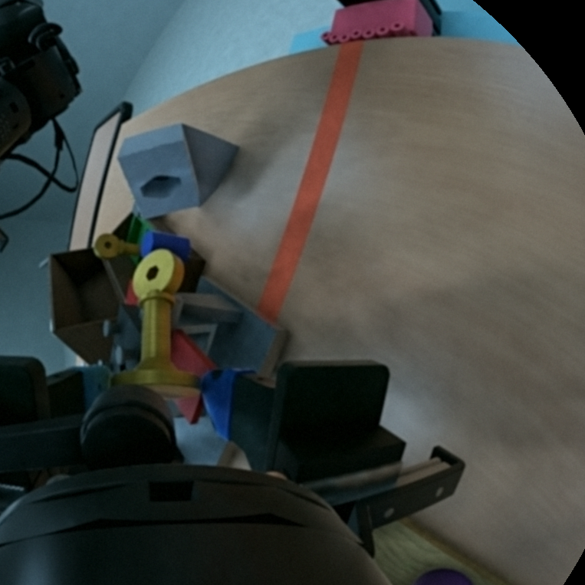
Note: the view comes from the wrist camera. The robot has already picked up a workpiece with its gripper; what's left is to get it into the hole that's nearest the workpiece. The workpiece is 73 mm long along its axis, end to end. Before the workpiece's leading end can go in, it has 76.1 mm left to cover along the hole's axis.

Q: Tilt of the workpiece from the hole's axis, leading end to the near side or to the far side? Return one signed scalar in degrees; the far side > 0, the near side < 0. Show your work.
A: If it were straight, the workpiece would be seen about 41° from end-on
It's seen about 54° from end-on
Its tail end leans 54 - 41 = 13° to the far side, so its leading end points to the near side
So: -13

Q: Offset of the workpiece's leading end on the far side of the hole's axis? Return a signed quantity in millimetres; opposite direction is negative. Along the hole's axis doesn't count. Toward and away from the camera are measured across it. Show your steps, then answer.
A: Leading end at [158, 254], hole at [161, 187]
Gap along the axis ≈ 76.1 mm
Pushed straight in, it lands at [160, 187]
Its miss has a component of 0.0 px to the near side
Scale that way ≈ 1.19 px/mm
Offset = 0.0 / 1.19 = 0.0 mm
So: 0.0

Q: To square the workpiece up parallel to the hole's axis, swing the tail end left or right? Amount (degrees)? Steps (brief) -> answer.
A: Leading end at [158, 254]
50 mm back along its center line: [155, 343]
If it were straight, that would be at [157, 332]
The difference has a component of 1.7 px left
At about 2.26 px/mm, that's 1.7 / 2.26 = 0.8 mm
Its tail end leans asin(0.8 / 50) = 1° that way, so its leading end points right
So: 1° right

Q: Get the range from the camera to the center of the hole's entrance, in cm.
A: 22.5 cm

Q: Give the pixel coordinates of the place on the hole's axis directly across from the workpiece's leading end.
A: [159, 254]
